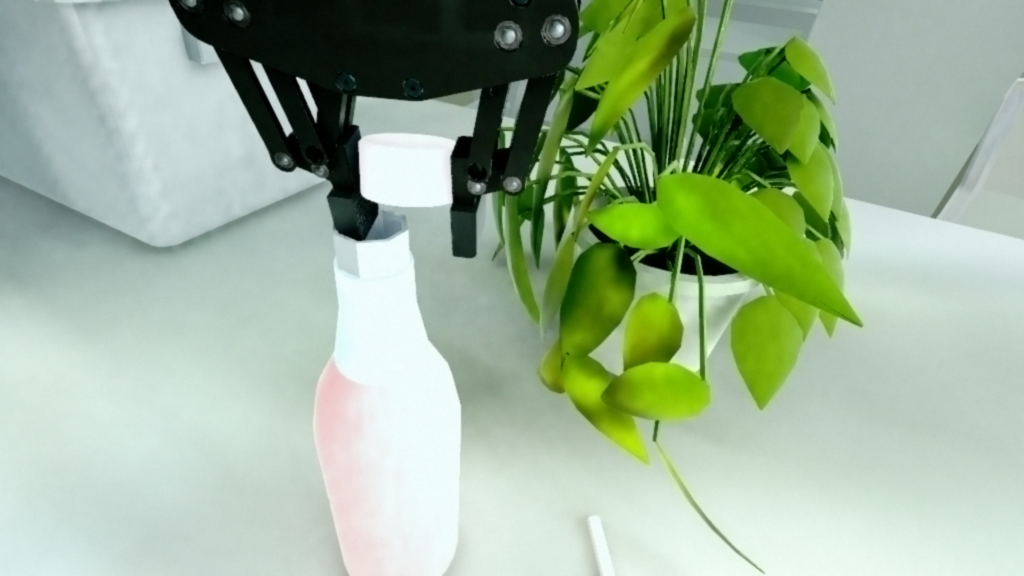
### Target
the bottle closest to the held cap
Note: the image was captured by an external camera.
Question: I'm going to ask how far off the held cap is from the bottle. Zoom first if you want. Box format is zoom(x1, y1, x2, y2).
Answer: zoom(250, 70, 550, 370)
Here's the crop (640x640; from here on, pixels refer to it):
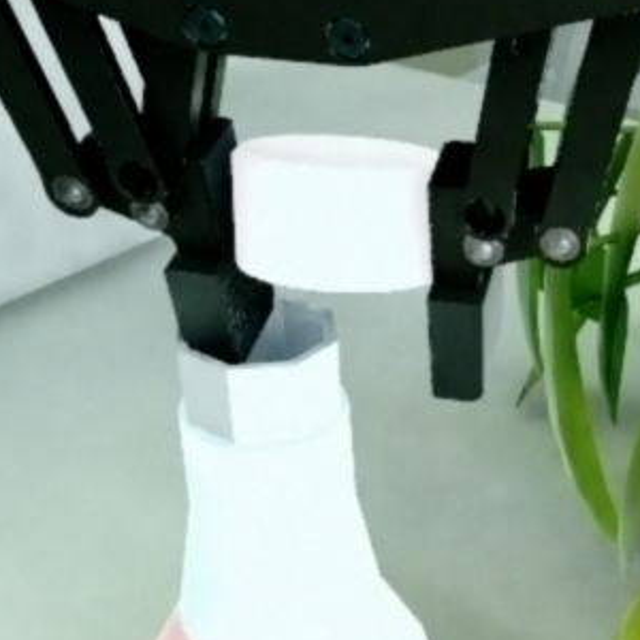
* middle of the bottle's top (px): [257, 329]
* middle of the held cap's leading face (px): [343, 263]
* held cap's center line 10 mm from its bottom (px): [343, 194]
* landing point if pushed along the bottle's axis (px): [346, 334]

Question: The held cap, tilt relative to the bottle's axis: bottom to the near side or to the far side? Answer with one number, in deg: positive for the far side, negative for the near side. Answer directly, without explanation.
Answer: -10

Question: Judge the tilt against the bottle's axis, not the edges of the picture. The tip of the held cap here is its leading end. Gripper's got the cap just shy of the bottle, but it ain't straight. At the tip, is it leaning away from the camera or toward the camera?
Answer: Toward

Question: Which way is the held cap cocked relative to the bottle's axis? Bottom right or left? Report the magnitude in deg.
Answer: 3° left
